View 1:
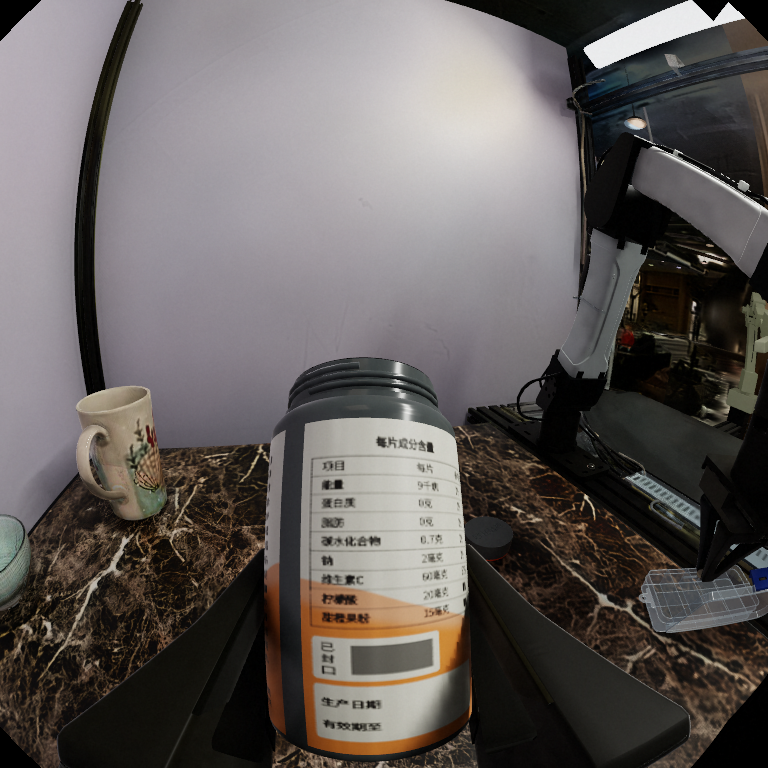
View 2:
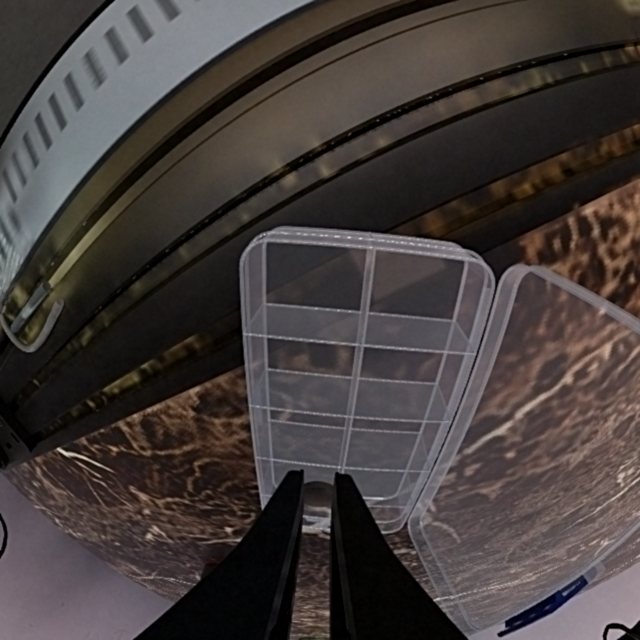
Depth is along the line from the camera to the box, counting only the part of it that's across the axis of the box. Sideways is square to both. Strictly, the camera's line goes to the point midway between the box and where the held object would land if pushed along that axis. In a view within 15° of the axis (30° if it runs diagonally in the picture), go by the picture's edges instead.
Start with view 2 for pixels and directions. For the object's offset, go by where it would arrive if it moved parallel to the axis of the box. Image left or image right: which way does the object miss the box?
Image right
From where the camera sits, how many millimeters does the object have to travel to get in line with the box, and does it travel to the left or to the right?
8.4 mm, to the left
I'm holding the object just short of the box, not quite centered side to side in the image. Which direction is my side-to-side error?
Rightward.
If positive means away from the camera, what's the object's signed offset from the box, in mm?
+10.4 mm
